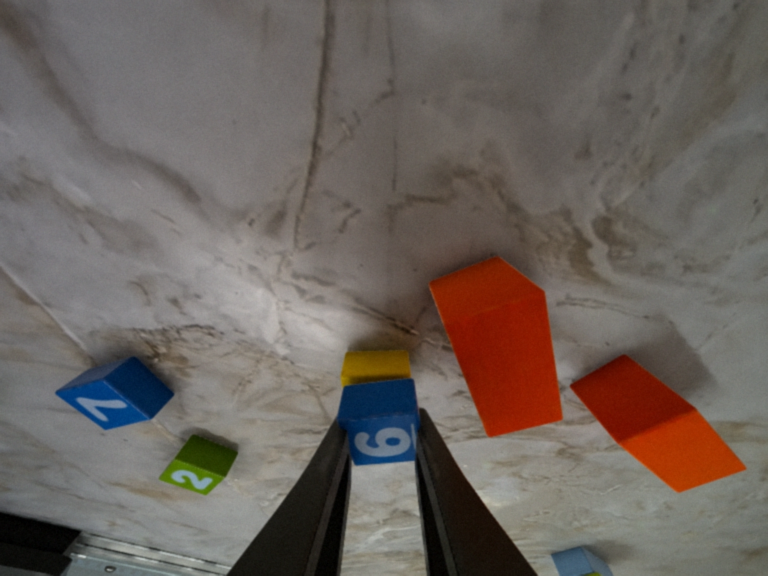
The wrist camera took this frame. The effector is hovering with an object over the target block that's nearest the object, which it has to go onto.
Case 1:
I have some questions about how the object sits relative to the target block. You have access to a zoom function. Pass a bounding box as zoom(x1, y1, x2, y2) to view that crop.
zoom(280, 310, 460, 490)
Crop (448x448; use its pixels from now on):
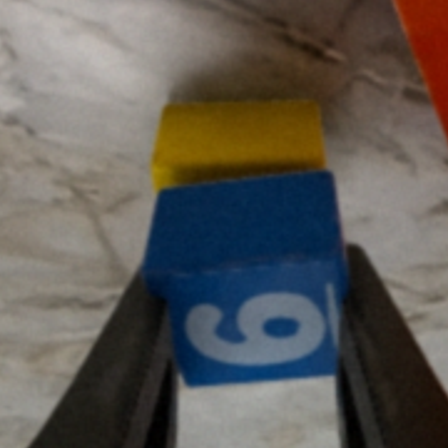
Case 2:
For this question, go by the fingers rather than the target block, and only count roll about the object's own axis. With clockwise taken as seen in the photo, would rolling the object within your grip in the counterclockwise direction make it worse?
Yes
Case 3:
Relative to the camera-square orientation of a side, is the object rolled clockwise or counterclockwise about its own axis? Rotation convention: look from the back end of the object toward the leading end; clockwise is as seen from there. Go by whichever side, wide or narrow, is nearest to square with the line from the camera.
Counterclockwise
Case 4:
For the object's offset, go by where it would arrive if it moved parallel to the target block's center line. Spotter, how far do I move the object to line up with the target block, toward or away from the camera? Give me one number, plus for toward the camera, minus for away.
-1.7 mm
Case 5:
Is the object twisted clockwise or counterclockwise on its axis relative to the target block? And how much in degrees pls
Counterclockwise, 8°
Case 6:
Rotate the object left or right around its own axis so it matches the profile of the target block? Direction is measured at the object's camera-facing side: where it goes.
Right
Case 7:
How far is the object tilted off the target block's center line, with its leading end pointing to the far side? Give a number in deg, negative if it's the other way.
1
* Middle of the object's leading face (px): (258,235)
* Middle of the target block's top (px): (241,223)
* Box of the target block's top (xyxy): [147, 162, 326, 277]
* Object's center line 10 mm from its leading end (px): (257,294)
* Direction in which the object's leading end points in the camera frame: [0.02, -0.43, 0.90]
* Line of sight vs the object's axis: 52°
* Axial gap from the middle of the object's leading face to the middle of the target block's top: 3.4 mm
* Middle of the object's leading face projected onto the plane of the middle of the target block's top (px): (258,217)
